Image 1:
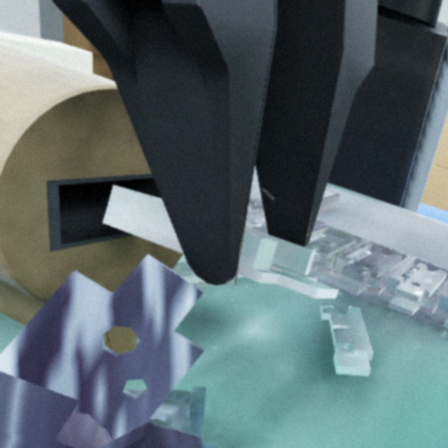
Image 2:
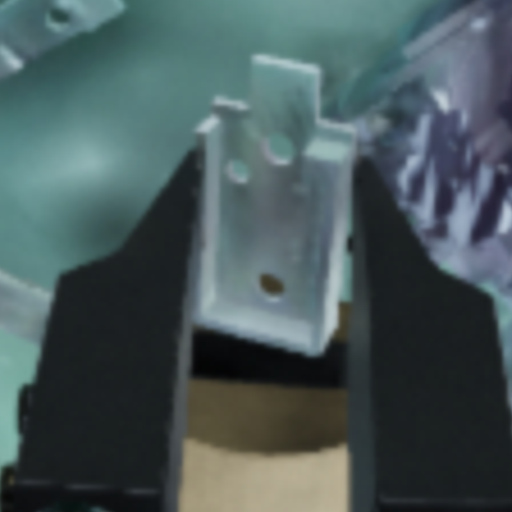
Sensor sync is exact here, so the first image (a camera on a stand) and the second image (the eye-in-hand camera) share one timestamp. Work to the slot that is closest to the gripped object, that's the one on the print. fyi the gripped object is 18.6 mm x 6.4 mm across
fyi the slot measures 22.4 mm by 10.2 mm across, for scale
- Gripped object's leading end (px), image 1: (148, 213)
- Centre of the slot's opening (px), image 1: (121, 207)
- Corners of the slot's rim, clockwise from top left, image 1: (58, 185), (171, 176), (168, 224), (61, 245)
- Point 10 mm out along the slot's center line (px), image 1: (163, 225)
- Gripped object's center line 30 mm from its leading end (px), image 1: (290, 264)
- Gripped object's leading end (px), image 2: (263, 327)
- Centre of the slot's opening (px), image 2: (264, 359)
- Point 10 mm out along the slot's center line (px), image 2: (269, 299)
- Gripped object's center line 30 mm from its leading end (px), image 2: (275, 129)
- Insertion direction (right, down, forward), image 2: [-0.09, 0.92, 0.39]
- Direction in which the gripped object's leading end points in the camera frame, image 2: [-0.07, 0.90, 0.43]
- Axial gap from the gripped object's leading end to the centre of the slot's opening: 6.0 mm
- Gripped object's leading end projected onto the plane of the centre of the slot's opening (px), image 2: (260, 363)
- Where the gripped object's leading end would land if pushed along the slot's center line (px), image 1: (123, 202)

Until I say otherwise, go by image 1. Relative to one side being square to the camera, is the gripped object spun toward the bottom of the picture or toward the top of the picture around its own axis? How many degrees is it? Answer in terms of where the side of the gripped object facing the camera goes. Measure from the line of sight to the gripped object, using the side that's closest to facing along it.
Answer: Down, 5 deg

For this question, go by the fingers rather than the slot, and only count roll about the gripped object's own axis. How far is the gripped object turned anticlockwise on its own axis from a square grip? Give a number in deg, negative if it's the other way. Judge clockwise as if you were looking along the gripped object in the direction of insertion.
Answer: -20

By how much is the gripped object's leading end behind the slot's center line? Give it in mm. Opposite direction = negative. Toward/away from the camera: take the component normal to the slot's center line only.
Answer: 0.0

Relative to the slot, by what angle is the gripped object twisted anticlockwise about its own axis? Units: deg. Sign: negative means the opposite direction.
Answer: -19

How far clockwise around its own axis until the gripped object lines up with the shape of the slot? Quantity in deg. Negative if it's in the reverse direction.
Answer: -19
